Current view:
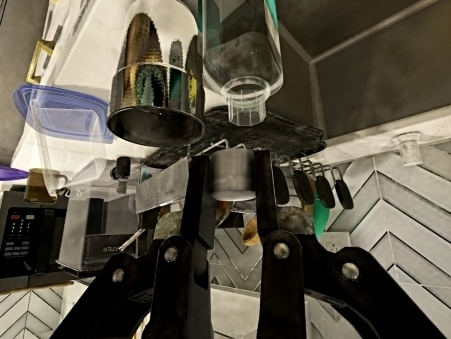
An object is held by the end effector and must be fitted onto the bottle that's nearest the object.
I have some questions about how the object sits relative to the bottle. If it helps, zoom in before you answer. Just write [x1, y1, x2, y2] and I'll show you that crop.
[160, 70, 310, 220]
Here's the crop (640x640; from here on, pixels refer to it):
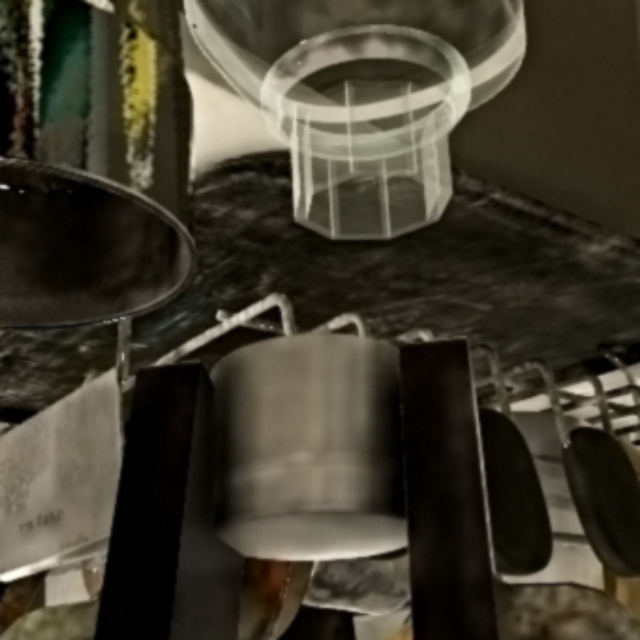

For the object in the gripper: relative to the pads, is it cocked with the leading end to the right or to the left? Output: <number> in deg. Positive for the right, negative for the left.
+0.1

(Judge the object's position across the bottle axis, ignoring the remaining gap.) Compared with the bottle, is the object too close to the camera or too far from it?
Too far

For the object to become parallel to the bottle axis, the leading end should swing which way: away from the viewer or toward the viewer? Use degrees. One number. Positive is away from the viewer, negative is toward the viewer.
-4.9
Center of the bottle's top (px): (371, 207)
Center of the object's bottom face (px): (312, 375)
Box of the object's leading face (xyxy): [210, 331, 414, 410]
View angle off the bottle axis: 63.4°
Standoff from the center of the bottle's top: 18.0 mm
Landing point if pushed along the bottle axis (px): (306, 228)
